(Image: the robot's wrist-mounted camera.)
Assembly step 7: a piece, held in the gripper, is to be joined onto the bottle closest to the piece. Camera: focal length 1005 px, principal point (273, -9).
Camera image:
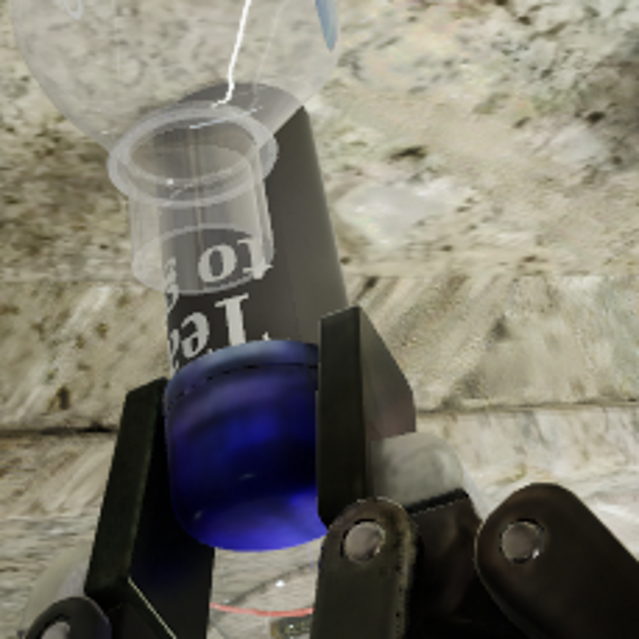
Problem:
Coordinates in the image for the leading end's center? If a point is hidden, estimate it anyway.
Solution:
(258, 388)

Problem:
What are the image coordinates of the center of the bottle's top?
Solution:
(203, 260)

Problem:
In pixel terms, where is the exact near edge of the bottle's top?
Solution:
(198, 224)

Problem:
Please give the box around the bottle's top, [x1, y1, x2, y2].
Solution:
[131, 223, 274, 294]

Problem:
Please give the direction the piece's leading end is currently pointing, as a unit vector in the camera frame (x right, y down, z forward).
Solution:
[-0.12, -0.66, 0.74]

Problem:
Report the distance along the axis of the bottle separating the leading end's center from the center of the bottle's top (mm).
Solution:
23.7 mm

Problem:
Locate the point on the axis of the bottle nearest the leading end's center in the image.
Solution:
(218, 393)

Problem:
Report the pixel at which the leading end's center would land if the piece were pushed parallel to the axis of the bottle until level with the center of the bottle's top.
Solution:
(239, 256)

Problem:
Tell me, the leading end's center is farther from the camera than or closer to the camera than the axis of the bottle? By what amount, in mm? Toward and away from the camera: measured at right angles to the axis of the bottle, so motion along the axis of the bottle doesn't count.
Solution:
farther, 0.4 mm

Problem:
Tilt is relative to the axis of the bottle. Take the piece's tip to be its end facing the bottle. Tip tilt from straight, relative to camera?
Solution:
5° away from the camera.

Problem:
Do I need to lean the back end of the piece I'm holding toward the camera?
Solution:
No.

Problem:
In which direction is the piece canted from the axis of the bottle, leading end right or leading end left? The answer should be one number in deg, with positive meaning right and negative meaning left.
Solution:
1

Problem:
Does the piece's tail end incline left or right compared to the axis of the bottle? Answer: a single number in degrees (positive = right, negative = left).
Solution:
-1
